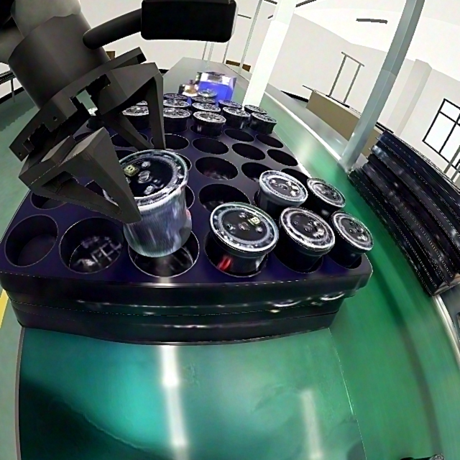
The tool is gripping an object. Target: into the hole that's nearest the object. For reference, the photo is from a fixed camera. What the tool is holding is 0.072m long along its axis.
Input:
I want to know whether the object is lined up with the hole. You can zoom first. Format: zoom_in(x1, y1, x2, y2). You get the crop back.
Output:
zoom_in(90, 130, 290, 330)
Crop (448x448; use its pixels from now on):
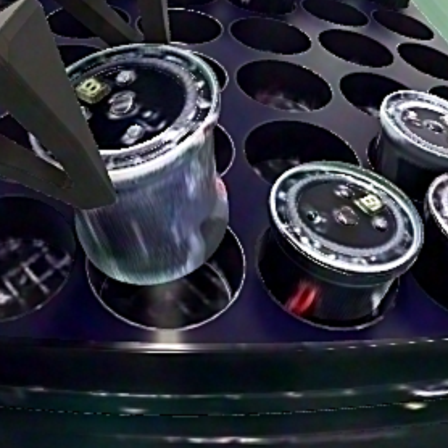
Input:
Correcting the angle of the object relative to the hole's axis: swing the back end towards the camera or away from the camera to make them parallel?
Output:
Away
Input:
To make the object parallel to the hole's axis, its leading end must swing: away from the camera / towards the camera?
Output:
Towards
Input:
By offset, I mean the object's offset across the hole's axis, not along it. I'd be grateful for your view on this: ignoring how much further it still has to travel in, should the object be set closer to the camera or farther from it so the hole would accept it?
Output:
closer
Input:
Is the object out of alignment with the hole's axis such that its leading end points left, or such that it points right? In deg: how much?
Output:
11° right
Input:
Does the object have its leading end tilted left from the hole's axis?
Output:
No
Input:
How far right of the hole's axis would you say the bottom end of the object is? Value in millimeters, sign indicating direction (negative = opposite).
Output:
-5.7
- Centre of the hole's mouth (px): [165, 259]
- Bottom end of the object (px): [153, 219]
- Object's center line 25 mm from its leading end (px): [143, 184]
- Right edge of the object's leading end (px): [228, 212]
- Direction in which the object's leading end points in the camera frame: [-0.08, 0.59, 0.81]
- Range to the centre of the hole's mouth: 23.4 cm
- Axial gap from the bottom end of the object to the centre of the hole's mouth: 10.2 mm
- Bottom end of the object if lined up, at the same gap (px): [165, 245]
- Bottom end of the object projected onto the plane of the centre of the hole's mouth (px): [153, 234]
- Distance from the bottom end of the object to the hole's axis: 16.6 mm
